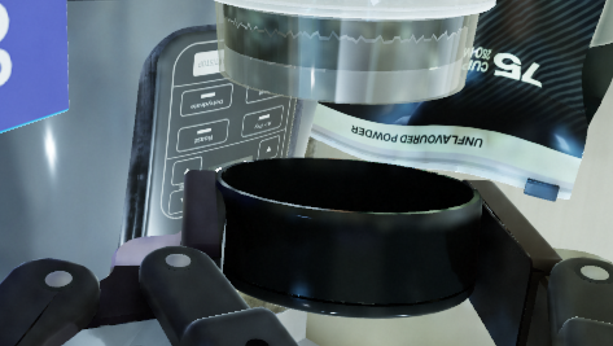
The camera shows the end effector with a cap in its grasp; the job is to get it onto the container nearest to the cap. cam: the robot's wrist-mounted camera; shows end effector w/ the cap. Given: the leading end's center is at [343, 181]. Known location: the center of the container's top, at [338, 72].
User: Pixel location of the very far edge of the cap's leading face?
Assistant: [344, 158]
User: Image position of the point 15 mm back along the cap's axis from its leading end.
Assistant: [339, 250]
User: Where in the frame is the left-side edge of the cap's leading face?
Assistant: [215, 171]
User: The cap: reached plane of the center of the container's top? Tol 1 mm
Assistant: no
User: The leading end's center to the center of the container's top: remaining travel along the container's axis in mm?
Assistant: 23.1 mm
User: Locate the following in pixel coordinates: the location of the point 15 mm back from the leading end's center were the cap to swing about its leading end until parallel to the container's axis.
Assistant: [338, 246]
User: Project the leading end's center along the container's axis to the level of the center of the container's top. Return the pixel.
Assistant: [352, 73]
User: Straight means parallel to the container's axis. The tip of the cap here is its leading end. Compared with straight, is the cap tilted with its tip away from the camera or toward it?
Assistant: It's tilted with its tip away from the camera.
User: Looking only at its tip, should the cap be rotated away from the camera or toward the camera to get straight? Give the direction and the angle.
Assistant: Toward the camera, 9°
